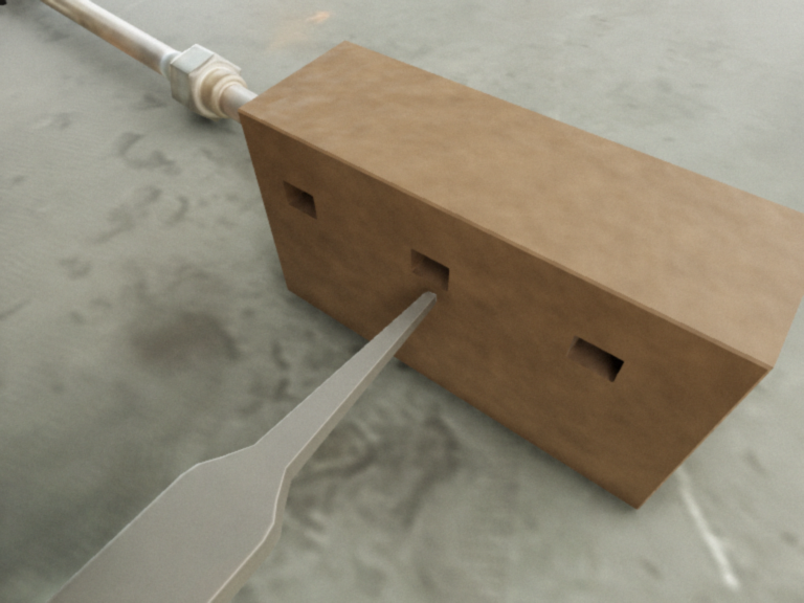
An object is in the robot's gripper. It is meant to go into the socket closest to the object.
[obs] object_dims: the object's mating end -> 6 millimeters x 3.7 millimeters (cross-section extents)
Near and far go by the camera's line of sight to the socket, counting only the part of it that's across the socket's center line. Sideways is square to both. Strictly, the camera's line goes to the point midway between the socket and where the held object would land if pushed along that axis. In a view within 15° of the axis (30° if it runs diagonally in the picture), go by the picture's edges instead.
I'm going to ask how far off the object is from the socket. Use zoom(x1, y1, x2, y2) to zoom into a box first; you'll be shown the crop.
zoom(350, 220, 510, 380)
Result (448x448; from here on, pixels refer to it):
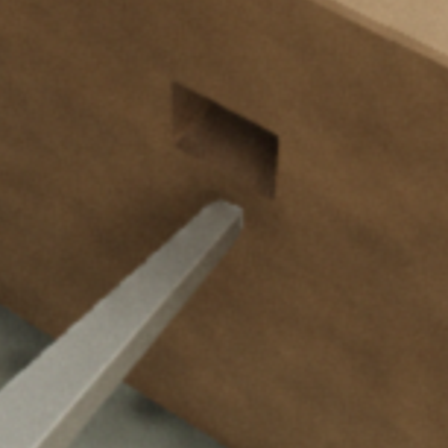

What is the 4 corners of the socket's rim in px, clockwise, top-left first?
(171, 78), (279, 136), (274, 201), (171, 144)

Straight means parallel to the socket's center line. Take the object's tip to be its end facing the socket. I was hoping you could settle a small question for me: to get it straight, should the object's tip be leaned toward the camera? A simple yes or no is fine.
Yes

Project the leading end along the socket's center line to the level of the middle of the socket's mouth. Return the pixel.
(250, 192)

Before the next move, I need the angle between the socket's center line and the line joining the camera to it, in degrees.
57°

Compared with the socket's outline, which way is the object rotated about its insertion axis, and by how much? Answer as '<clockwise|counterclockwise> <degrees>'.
counterclockwise 7

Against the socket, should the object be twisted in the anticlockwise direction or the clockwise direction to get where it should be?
clockwise

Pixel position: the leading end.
(231, 213)

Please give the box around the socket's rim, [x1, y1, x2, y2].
[171, 78, 279, 201]

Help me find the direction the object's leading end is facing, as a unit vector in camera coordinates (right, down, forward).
[0.59, -0.59, 0.56]

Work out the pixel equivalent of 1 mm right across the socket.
12.6

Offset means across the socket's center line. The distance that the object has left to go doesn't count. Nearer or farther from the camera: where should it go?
nearer

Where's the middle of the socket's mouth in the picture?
(223, 140)

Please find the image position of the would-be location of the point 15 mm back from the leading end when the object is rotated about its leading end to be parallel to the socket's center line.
(117, 339)

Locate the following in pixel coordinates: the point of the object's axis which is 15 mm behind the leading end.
(119, 330)

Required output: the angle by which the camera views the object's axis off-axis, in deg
54°
